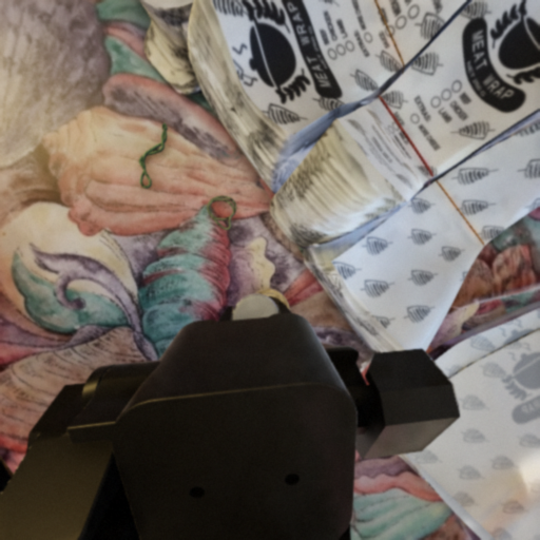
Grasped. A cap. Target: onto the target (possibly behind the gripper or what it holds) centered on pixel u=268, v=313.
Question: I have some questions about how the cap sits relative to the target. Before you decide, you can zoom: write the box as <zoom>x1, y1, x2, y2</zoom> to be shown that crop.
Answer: <zoom>190, 260, 300, 370</zoom>
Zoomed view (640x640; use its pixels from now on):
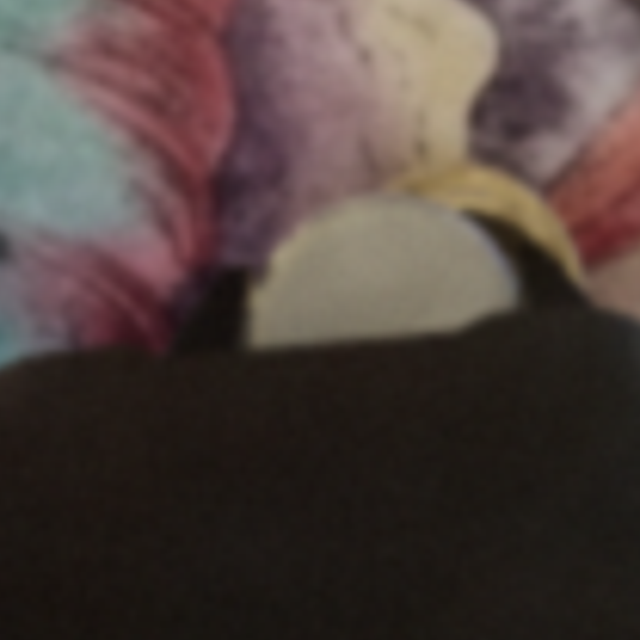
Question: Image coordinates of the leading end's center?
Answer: [387, 324]
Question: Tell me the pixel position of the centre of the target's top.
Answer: [461, 307]
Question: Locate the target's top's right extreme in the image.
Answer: [574, 306]
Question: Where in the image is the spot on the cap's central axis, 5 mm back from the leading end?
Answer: [387, 334]
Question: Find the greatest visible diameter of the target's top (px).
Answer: 227
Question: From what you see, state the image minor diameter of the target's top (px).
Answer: 221
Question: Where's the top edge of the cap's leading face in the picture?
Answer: [387, 191]
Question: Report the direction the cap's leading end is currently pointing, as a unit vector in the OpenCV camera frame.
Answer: [-0.06, -0.05, 1.00]
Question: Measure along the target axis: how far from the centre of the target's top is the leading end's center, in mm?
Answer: Can't tell exactly when looking along the axis: probably 0 to 13 mm. A side view would help.
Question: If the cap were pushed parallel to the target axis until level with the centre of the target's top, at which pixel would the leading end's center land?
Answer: [387, 320]
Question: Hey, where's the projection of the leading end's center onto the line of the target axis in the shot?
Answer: [461, 311]
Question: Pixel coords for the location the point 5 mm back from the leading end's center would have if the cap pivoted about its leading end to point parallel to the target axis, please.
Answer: [387, 334]
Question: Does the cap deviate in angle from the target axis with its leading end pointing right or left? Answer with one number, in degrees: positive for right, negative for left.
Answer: 0
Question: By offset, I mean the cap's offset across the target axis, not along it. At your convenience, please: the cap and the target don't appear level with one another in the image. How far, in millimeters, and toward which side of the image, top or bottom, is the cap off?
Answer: Toward the bottom, 1.8 mm
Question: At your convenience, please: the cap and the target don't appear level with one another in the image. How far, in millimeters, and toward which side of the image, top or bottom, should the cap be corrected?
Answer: Toward the top, 1.8 mm
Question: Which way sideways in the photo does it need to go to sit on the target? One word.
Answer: right
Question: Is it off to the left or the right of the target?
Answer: left
